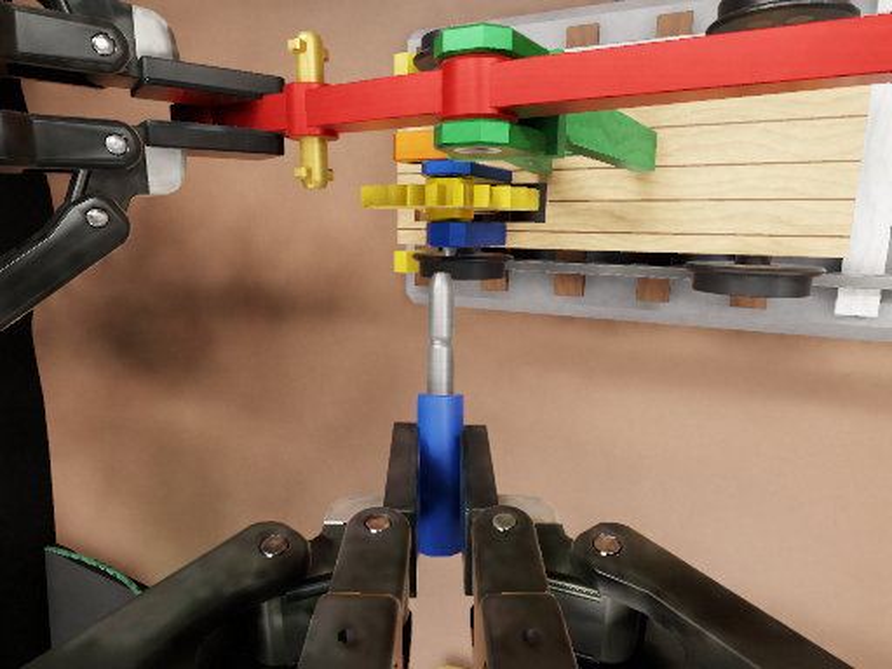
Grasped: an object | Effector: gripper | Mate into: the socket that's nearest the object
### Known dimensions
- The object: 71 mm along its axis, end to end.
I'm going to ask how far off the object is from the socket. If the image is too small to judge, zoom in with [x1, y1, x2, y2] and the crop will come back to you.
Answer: [300, 120, 590, 410]
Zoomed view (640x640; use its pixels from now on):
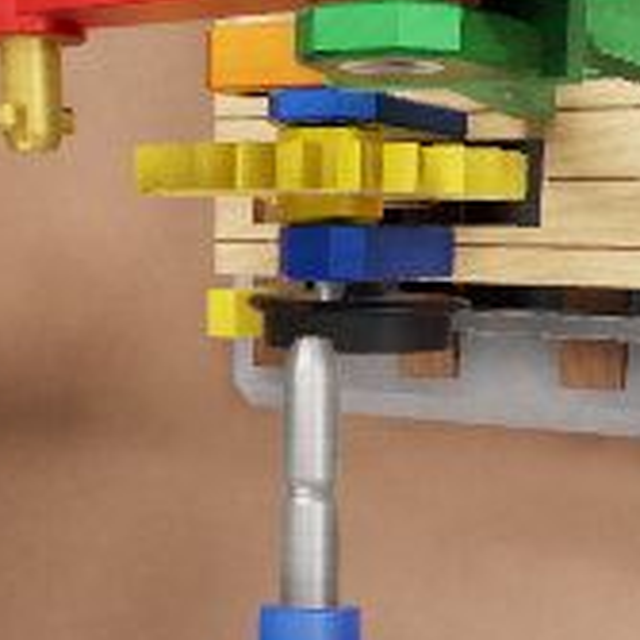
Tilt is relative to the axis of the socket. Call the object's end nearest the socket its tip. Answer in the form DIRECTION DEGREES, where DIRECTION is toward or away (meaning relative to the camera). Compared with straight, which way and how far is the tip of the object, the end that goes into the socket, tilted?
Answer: away 12
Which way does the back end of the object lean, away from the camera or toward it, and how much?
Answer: Toward the camera, 12 degrees.
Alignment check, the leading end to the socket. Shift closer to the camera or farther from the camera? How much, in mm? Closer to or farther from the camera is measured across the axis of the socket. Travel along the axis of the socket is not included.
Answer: Can't tell exactly from this view: probably between 7.0 mm closer and 8.0 mm farther. A closer look or another angle would help.
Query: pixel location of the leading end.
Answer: [312, 339]
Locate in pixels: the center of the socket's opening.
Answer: [391, 66]
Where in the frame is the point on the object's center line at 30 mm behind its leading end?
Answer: [310, 594]
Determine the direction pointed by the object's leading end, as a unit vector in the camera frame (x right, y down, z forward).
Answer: [0.01, -1.00, 0.02]
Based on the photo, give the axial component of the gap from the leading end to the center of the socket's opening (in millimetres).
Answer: 31.1 mm
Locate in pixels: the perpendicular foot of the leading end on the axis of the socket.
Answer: [386, 340]
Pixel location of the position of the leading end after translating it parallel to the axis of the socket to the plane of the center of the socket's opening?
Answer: [314, 65]
